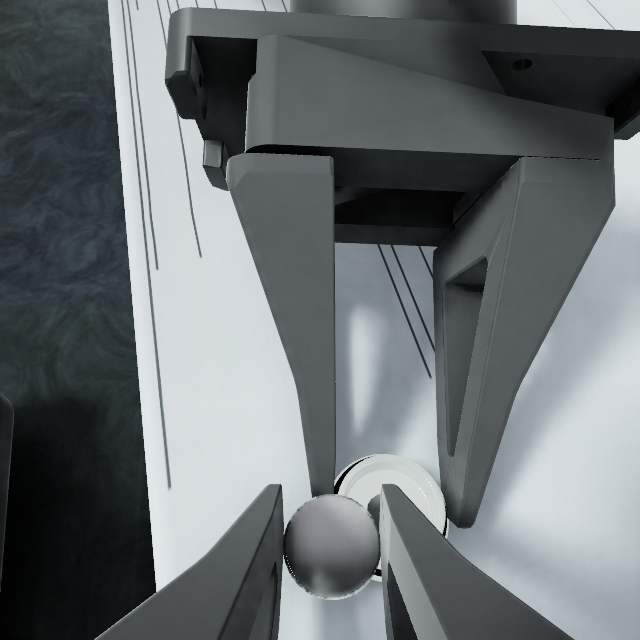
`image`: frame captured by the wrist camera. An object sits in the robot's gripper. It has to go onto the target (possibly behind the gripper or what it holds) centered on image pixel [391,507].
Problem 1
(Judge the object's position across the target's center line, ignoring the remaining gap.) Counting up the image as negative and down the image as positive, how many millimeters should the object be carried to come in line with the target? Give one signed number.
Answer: -10 mm

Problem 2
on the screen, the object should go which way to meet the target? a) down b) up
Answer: b

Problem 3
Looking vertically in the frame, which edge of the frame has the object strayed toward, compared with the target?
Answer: The bottom edge

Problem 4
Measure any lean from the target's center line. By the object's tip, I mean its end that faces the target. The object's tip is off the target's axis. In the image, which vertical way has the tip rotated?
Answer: Up

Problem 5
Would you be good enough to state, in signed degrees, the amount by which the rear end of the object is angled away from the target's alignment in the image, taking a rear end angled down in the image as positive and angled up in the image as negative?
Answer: +5°

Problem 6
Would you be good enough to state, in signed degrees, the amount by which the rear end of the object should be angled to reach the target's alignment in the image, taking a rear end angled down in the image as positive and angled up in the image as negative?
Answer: -5°

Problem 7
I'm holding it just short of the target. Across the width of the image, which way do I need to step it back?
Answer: To the right.

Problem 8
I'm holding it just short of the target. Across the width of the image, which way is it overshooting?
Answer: To the left.

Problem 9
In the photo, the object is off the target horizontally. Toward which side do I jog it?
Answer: The right side

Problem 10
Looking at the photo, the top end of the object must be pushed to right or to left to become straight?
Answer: right
